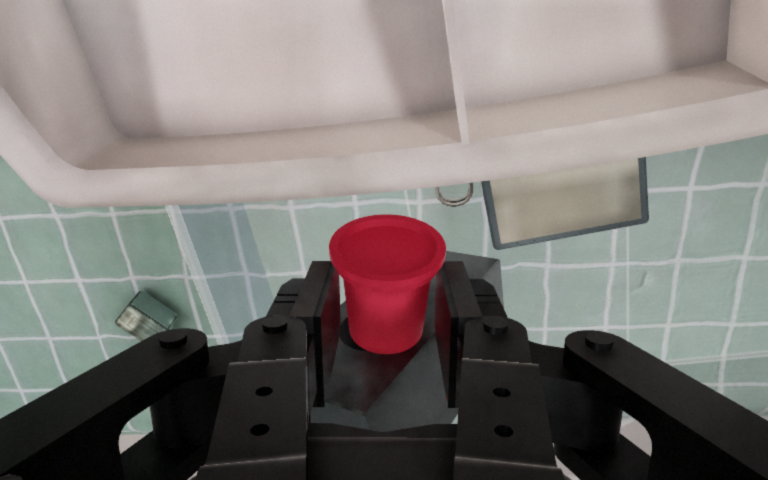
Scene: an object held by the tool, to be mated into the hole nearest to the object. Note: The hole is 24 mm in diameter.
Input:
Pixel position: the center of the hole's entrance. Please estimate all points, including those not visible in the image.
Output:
[378, 325]

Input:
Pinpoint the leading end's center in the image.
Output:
[385, 332]

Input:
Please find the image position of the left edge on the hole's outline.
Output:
[338, 333]

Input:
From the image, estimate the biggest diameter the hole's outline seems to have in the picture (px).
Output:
81 px

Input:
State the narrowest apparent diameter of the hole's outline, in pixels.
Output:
46 px

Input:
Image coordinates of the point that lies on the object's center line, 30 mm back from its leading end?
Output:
[387, 246]

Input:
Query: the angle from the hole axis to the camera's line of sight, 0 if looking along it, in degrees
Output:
56°

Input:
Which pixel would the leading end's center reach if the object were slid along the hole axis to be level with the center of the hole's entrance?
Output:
[387, 338]

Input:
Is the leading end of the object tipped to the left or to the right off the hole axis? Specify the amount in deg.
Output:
Left, 9°

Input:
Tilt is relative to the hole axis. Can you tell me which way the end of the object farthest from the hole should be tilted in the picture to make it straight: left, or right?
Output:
Left

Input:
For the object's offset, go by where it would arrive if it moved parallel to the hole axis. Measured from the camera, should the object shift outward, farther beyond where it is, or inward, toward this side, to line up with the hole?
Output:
Outward

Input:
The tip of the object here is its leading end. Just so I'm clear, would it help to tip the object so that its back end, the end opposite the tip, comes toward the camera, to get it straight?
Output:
No

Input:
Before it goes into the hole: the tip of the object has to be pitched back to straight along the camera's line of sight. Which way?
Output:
Toward the lens
